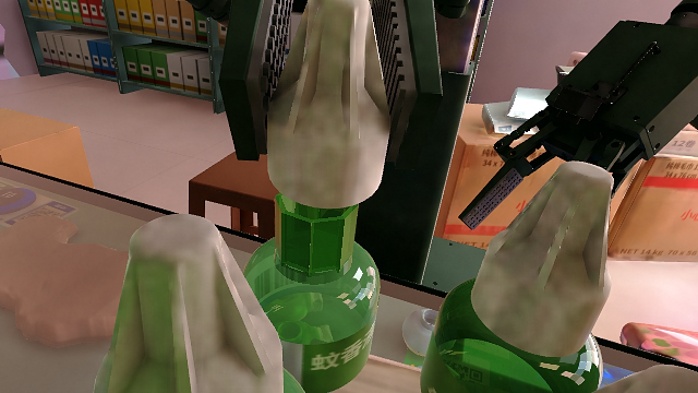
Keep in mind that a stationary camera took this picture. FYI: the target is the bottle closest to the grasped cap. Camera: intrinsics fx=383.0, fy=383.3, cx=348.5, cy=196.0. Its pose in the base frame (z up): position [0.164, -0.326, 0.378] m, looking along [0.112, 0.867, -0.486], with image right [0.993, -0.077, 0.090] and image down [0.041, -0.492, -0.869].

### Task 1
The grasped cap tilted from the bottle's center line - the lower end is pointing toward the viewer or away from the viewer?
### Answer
Away

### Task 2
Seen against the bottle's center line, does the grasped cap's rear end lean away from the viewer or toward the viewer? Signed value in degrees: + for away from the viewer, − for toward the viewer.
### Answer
-13.5

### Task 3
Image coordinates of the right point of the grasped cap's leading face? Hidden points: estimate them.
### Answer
(381, 174)

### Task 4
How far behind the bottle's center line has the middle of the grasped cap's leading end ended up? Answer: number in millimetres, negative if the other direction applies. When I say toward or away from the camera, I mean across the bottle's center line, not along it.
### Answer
-3.0

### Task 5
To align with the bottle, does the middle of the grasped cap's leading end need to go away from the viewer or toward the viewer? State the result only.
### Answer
Away

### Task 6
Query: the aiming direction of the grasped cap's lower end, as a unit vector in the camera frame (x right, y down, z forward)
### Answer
[-0.11, 0.73, 0.68]

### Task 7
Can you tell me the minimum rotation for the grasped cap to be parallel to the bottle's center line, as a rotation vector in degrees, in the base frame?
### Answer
[-14, 0, 0]

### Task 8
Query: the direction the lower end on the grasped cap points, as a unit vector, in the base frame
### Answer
[0.00, 0.23, -0.97]

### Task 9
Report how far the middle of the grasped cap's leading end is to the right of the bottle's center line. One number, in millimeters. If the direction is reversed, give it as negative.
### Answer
1.7

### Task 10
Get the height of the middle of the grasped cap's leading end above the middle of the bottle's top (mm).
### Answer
10.3

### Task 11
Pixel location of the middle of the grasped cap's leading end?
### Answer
(325, 169)

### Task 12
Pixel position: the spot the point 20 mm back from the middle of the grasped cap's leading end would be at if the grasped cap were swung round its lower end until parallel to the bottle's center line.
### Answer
(331, 85)

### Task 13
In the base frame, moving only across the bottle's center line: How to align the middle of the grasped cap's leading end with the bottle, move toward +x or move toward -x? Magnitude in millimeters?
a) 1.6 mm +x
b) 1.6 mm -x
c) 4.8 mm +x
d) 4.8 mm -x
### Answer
b

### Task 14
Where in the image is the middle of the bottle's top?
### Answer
(316, 200)
